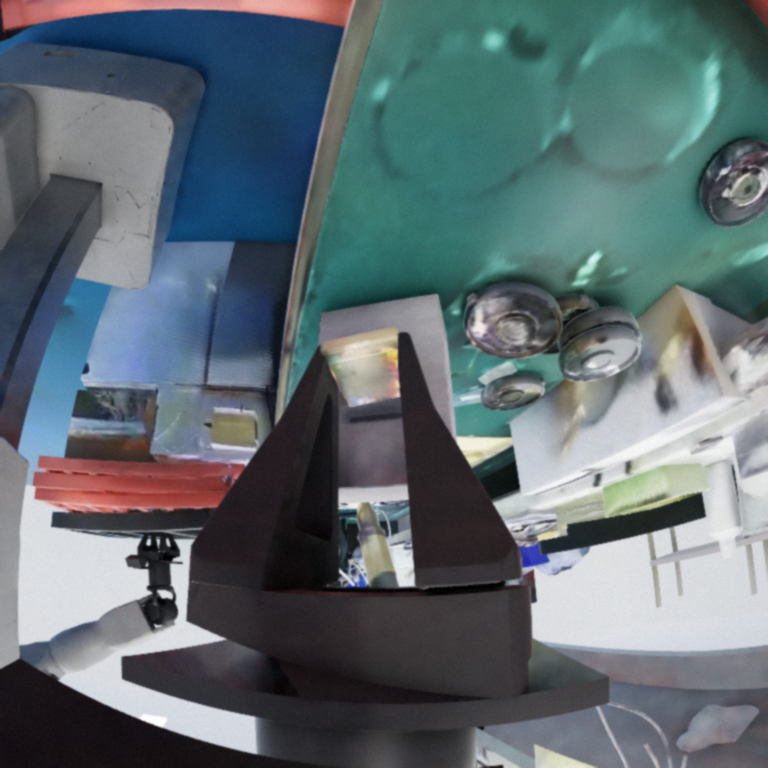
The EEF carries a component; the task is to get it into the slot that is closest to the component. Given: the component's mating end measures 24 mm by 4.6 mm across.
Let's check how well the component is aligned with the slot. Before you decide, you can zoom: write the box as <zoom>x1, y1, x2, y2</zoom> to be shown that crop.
<zoom>300, 270, 470, 440</zoom>
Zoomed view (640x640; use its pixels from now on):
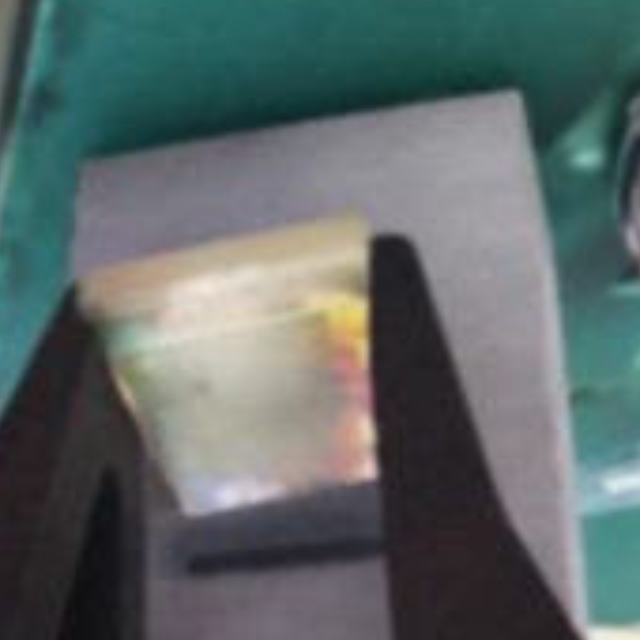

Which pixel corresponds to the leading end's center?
(302, 478)

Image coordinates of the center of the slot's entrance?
(270, 532)

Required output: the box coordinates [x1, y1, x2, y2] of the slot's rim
[143, 482, 403, 581]

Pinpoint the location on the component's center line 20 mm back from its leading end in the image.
(255, 357)

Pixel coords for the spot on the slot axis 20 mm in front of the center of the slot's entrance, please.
(210, 452)

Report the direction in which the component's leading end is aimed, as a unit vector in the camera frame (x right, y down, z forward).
[0.19, 0.55, 0.81]

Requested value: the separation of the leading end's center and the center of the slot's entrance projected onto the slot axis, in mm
6.7

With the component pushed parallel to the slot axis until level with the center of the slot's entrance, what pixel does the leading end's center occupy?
(318, 503)

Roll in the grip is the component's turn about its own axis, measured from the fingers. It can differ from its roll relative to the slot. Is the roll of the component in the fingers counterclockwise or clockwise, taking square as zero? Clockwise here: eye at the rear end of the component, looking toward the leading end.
counterclockwise

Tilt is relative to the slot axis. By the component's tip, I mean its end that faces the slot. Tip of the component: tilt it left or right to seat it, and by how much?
Right by 2.7°

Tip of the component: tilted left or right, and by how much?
Left by 2.7°

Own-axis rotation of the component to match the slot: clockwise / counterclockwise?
clockwise

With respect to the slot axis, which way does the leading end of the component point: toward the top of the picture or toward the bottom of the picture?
down

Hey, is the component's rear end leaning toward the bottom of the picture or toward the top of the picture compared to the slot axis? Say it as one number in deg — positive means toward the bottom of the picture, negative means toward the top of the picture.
-8.4

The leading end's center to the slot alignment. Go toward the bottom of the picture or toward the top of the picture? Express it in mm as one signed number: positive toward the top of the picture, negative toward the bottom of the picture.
-2.7
